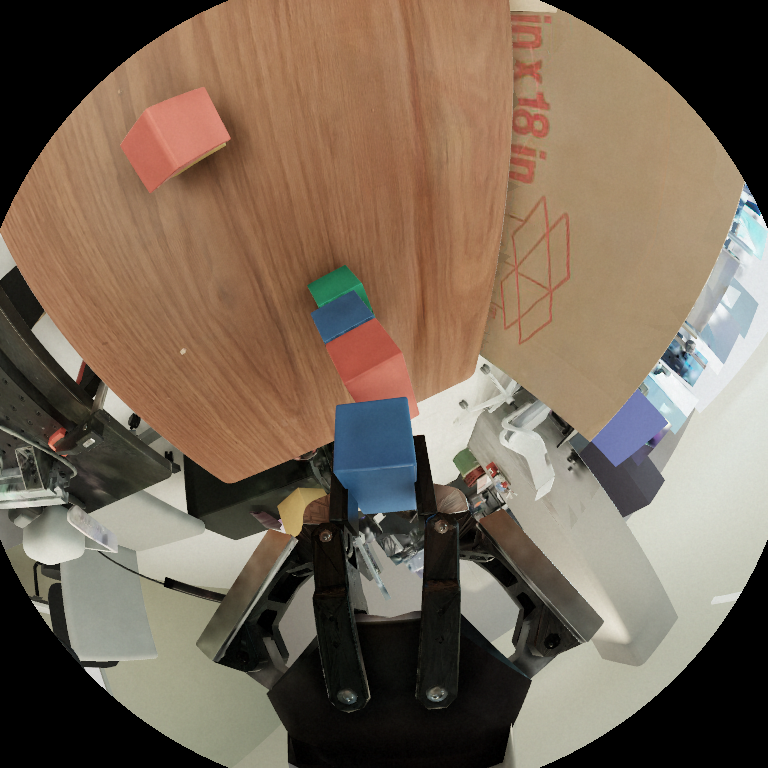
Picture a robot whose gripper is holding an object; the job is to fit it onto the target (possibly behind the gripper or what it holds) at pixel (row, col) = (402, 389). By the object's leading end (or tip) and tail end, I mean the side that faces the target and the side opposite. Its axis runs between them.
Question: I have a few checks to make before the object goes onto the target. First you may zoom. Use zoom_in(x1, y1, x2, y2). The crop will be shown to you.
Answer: zoom_in(250, 340, 470, 560)
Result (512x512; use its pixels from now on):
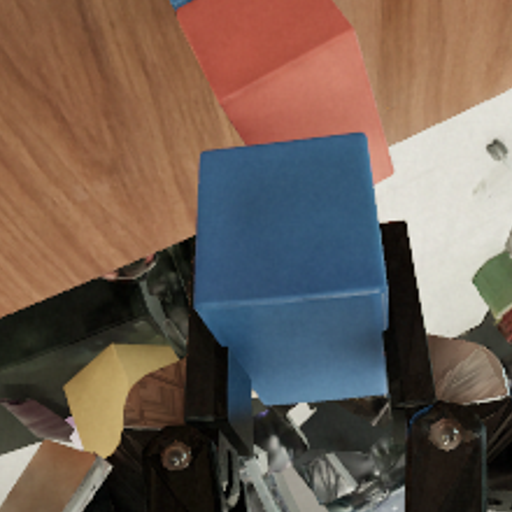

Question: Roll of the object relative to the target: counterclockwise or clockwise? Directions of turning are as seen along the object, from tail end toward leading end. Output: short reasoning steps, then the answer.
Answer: Across its leading end, its midline runs from [233, 232] to [372, 217]
Matched to the target, that would run from [236, 237] to [371, 212]
So it's rolled about 8° clockwise
Final answer: Clockwise

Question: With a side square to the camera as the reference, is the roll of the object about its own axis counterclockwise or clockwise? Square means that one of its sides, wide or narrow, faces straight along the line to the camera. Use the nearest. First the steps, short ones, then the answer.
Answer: Across its leading end, its midline runs from [233, 232] to [372, 217]
Square to the camera, that would run from [232, 229] to [372, 220]
So it's rolled about 5° counterclockwise
Final answer: Counterclockwise

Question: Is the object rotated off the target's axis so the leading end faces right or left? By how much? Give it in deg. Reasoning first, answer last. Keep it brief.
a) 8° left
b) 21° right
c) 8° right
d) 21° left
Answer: Leading end at [302, 225]
20 mm back along its center line: [309, 316]
If it were straight, that would be at [347, 306]
The difference has a component of 37.1 px left
At about 5.25 px/mm, that's 37.1 / 5.25 = 7.1 mm
Its tail end leans asin(7.1 / 20) = 21° that way, so its leading end points right
Final answer: b

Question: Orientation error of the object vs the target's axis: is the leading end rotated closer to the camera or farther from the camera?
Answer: Farther
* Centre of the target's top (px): [323, 145]
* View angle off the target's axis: 58°
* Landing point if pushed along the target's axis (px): [271, 167]
